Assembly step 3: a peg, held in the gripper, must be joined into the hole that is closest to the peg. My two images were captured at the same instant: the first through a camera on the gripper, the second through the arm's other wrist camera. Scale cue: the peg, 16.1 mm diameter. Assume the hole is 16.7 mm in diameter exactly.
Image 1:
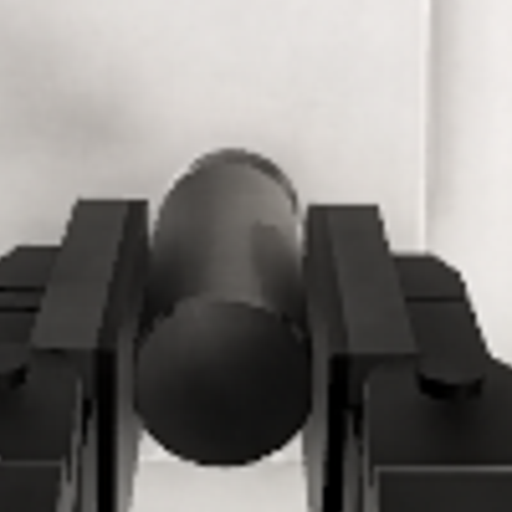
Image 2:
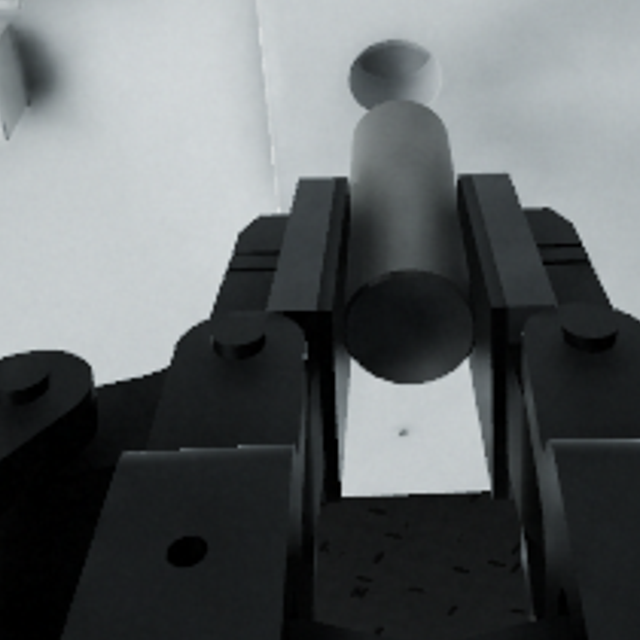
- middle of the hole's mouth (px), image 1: (230, 217)
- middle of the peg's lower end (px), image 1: (226, 230)
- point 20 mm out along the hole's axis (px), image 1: (226, 232)
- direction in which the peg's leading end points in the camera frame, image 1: [0.04, -0.09, 0.99]
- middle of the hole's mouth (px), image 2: (395, 79)
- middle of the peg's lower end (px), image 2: (400, 143)
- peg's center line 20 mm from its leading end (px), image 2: (403, 204)
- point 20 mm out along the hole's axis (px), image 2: (400, 144)
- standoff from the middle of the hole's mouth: 19.3 mm
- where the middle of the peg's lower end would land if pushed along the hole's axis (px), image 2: (394, 80)
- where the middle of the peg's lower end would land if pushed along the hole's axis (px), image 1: (231, 215)
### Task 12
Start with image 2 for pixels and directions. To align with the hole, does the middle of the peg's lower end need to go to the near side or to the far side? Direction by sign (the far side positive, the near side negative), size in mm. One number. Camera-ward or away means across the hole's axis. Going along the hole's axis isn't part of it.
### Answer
-0.1
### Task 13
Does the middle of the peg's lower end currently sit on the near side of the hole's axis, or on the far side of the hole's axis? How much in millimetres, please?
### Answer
0.1 mm to the far side
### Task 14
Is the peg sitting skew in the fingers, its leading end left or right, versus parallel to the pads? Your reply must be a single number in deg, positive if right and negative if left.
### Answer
0.0
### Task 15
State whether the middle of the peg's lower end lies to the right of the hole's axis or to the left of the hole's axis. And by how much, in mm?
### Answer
0.0 mm
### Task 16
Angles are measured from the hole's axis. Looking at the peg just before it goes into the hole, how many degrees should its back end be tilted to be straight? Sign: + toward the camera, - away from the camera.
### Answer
-9.9°
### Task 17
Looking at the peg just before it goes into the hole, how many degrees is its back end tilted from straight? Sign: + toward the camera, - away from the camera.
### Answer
+9.9°
